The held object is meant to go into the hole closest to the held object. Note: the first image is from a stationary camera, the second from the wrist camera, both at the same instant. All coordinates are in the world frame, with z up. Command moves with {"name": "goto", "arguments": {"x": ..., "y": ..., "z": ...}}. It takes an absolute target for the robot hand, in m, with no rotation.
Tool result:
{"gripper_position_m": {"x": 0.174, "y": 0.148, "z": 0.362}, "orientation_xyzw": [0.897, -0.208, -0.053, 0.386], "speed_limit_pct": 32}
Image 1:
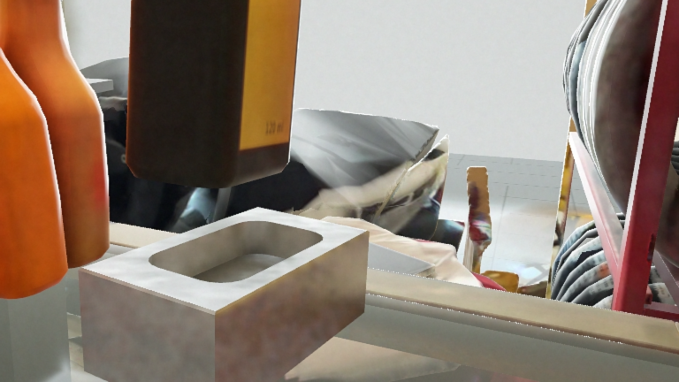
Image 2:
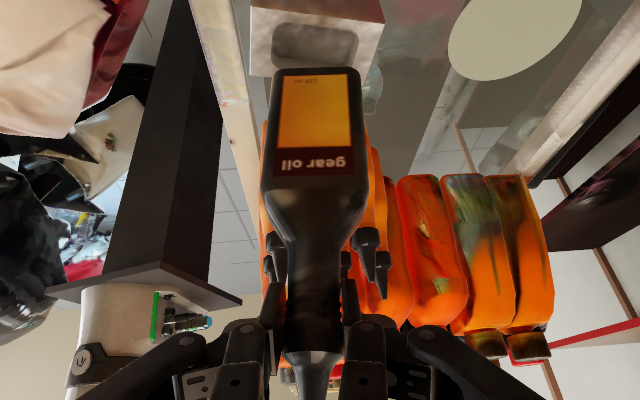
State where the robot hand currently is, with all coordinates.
{"x": 0.174, "y": 0.148, "z": 0.362}
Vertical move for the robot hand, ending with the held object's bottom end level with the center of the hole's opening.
{"name": "goto", "arguments": {"x": 0.174, "y": 0.148, "z": 0.338}}
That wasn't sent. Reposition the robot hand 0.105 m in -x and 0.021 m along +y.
{"name": "goto", "arguments": {"x": 0.069, "y": 0.169, "z": 0.362}}
